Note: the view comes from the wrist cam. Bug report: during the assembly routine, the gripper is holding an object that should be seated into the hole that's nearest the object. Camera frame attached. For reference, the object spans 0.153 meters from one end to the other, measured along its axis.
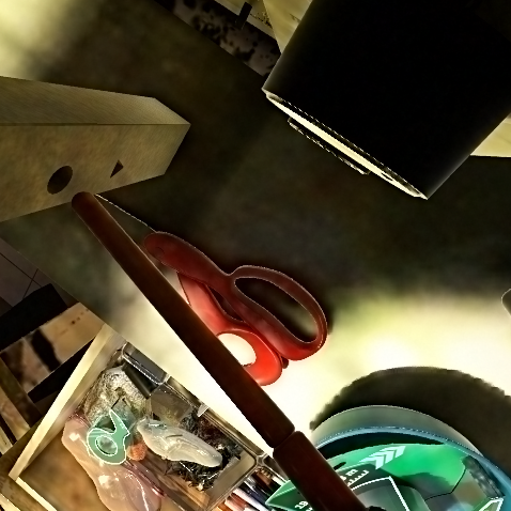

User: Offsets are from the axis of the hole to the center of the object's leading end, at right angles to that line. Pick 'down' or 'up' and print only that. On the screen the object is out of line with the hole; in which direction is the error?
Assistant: down

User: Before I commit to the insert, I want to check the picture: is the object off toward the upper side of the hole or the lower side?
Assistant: It's off toward the lower side in the picture.

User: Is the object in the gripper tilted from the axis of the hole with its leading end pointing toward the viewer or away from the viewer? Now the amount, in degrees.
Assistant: 16° away

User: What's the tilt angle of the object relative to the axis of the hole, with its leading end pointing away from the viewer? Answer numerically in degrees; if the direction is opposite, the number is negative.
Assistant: 16

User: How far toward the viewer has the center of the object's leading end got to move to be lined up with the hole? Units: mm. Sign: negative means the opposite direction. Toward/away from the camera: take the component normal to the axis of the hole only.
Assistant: 4

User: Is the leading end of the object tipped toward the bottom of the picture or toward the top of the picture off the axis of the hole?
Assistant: Up

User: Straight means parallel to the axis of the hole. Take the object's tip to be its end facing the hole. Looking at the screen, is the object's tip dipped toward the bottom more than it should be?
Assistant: No
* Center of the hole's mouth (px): [60, 180]
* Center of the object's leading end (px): [80, 199]
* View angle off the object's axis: 51°
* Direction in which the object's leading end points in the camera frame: [-0.63, -0.69, 0.36]
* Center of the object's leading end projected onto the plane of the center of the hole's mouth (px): [62, 185]
